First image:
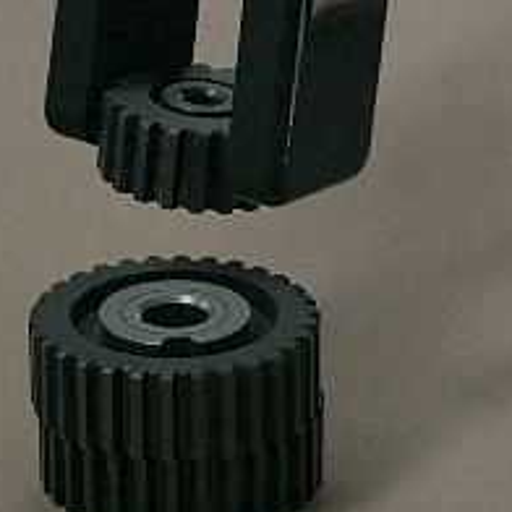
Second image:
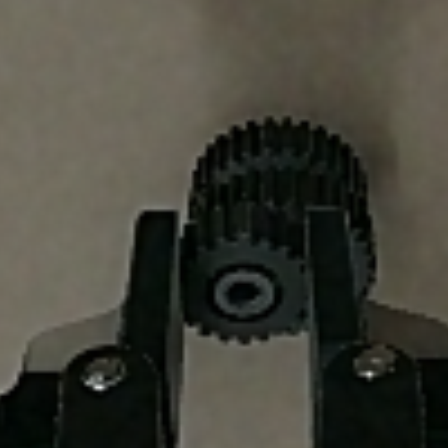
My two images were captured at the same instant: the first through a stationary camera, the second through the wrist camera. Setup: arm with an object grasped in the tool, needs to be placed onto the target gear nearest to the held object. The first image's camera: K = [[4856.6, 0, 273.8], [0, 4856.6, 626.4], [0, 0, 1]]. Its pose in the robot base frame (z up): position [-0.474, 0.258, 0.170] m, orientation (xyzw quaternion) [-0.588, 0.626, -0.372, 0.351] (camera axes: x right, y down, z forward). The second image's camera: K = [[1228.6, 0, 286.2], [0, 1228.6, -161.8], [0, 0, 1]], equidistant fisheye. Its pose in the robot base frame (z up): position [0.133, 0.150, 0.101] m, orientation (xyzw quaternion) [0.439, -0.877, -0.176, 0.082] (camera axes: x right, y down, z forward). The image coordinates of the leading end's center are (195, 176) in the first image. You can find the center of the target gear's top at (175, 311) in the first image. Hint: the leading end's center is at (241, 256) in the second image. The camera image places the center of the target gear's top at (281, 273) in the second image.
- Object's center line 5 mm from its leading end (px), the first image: (199, 135)
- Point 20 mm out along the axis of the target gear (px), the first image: (172, 145)
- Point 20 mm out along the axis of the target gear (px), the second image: (280, 356)
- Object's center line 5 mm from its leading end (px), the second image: (243, 275)
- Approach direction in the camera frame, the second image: [0.01, -0.38, 0.92]
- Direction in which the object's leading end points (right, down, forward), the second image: [-0.07, -0.31, 0.95]
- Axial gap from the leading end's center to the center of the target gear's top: 10.1 mm
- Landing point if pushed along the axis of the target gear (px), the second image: (244, 215)
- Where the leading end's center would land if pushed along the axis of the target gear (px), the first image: (195, 258)

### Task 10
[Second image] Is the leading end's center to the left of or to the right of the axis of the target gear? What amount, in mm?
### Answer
Left, 6.6 mm

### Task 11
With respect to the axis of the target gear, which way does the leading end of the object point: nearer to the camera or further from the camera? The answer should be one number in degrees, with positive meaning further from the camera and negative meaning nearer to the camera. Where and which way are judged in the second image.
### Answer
4

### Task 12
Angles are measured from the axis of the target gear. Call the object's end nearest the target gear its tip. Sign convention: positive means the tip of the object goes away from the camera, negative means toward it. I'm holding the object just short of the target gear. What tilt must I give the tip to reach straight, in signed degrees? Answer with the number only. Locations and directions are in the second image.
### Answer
-4

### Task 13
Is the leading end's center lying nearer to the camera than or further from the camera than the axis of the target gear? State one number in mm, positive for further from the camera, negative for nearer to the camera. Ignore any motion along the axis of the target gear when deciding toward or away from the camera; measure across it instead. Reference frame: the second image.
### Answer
-12.9

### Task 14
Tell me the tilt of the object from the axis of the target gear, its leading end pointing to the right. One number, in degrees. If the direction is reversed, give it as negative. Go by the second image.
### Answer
-4

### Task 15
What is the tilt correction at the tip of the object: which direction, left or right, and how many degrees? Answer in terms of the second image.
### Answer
Right, 4°

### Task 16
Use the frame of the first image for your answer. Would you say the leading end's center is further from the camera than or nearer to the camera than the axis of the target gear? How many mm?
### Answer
Further, 14.3 mm

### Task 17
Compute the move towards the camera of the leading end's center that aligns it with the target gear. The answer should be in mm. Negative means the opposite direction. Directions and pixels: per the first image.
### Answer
14.3
